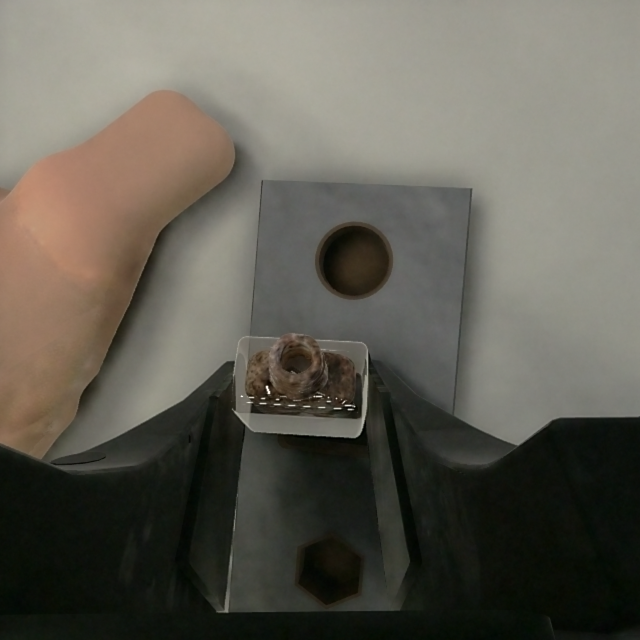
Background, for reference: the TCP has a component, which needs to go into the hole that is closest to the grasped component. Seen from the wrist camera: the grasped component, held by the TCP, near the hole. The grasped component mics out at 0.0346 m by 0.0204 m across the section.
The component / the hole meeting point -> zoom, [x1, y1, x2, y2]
[140, 250, 490, 600]
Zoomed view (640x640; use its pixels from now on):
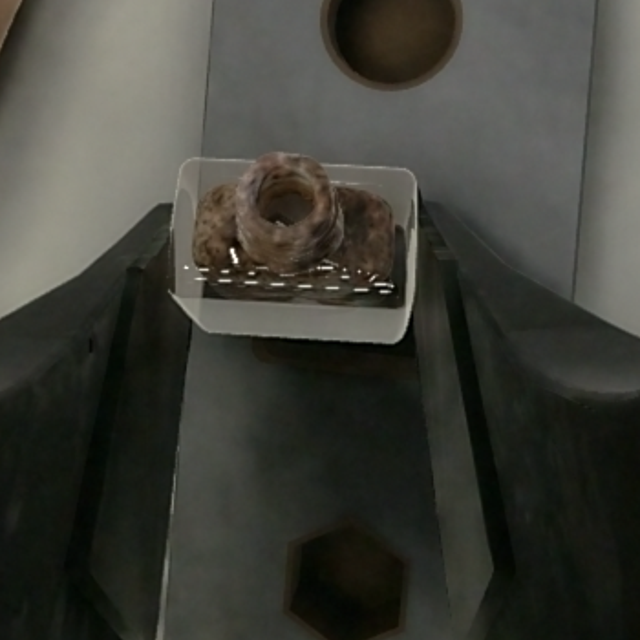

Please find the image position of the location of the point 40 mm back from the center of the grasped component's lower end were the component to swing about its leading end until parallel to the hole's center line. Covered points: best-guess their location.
[252, 332]

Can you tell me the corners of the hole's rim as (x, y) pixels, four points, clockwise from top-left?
[271, 230], [478, 250], [468, 379], [261, 355]

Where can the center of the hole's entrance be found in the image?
[368, 303]

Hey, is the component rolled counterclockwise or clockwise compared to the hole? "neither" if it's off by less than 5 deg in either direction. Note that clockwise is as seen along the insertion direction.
neither

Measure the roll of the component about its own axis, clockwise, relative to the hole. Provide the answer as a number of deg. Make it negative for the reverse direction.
-3

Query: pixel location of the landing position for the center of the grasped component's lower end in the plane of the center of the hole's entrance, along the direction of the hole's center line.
[312, 272]

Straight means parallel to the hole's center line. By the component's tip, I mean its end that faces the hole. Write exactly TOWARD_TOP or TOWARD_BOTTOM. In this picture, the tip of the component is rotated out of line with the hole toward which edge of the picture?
TOWARD_BOTTOM

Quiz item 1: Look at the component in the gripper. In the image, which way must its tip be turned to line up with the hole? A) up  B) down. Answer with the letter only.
A

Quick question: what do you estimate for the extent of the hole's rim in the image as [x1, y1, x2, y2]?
[261, 230, 478, 379]

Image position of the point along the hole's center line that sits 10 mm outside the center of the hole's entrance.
[362, 315]

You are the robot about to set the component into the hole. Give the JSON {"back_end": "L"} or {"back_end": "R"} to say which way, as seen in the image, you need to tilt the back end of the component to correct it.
{"back_end": "L"}

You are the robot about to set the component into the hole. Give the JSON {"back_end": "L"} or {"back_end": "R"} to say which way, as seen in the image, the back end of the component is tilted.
{"back_end": "R"}

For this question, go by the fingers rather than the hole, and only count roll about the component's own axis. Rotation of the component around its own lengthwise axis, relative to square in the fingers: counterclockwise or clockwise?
clockwise

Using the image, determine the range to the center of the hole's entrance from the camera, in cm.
16.3 cm

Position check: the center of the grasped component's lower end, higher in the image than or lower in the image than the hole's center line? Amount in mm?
higher, 5 mm

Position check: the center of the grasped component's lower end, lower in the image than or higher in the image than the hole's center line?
higher

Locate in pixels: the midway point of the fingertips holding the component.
[299, 187]

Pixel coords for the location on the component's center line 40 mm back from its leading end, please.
[287, 208]

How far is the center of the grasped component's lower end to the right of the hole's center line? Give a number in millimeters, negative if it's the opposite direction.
-10

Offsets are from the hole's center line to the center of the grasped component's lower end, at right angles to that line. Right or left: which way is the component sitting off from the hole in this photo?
left

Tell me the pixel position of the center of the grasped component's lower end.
[305, 279]
